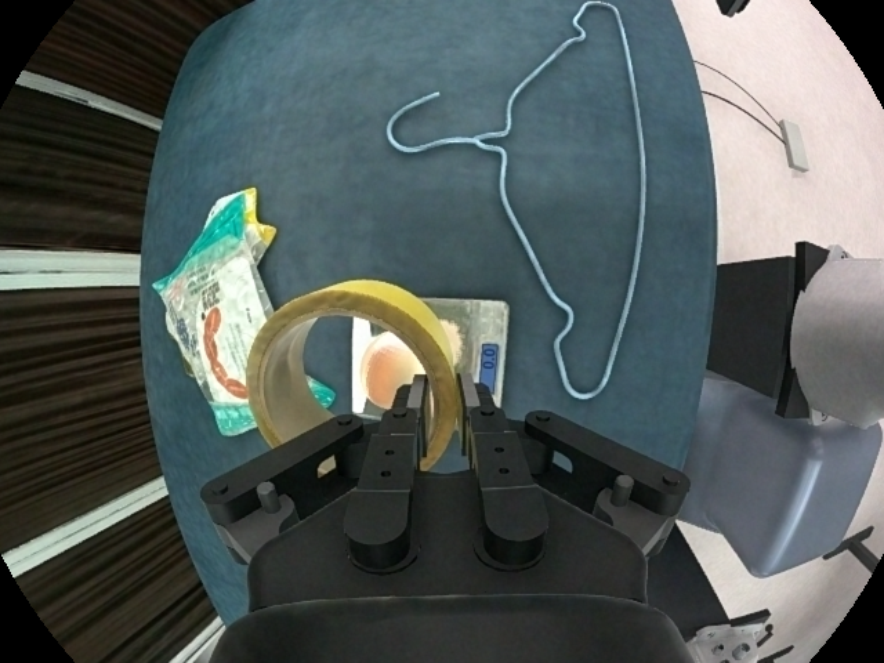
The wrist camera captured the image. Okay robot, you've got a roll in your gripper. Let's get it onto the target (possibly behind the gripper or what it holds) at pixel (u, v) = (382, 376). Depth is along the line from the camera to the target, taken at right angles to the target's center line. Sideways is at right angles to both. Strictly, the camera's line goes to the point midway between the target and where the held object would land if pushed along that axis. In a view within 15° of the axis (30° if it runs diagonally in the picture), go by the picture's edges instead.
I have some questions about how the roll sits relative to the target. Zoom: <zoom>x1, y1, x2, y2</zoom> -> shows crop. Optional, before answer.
<zoom>240, 250, 480, 490</zoom>
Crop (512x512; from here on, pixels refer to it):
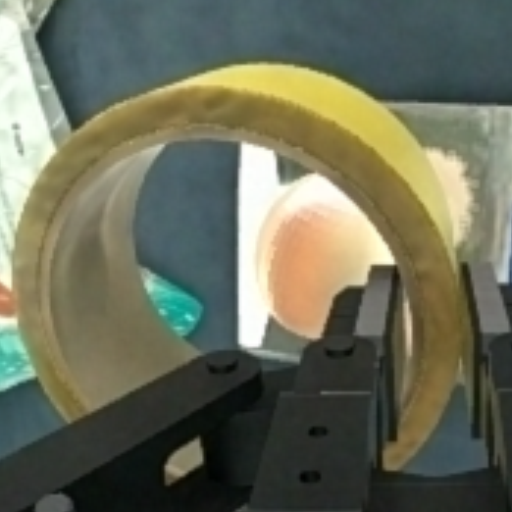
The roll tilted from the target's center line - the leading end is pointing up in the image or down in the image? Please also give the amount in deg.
Up, 12°
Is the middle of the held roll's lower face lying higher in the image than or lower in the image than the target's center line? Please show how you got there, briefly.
Leading end at (268, 249), target at (302, 269)
Gap along the axis ≈ 22.8 mm
Pushed straight on, it lands at (300, 233)
Its miss has a component of 32.3 px up in the image
Scale that way ≈ 3.27 px/mm
Offset = 32.3 / 3.27 = 9.9 mm
So: Higher
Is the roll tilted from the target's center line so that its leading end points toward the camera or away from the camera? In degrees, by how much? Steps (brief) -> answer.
Leading end at (268, 249)
50 mm back along its center line: (221, 325)
If it were straight, that would be at (173, 295)
The difference has a component of 23.5 px toward the camera
At about 3.75 px/mm, that's 23.5 / 3.75 = 6.3 mm
Its rear end leans asin(6.3 / 50) = 7° that way, so its leading end points away from the camera
So: Away, 7°
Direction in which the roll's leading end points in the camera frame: [0.00, -0.23, 0.97]
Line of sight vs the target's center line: 26°
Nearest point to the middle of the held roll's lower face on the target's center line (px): (271, 288)
